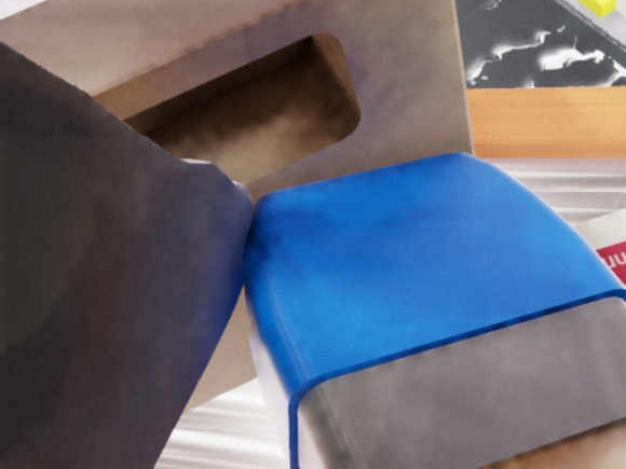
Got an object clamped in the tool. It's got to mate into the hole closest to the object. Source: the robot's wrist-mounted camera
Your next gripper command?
Swing the object's rear end 6 degrees farther from the camera, pivoting on its leading end. Turn it 17 degrees counterclockwise, as seen from its rear end. Move the object 16 mm left and 17 mm closer to the camera. Then slide it straight in.
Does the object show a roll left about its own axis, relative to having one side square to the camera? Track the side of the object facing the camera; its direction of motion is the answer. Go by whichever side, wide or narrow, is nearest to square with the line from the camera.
no
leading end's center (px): (359, 210)
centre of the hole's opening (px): (206, 146)
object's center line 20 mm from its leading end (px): (413, 299)
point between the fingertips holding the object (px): (466, 215)
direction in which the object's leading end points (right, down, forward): [-0.36, -0.62, 0.70]
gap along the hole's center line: 10 mm
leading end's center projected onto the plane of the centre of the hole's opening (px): (336, 168)
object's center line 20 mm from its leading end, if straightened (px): (415, 308)
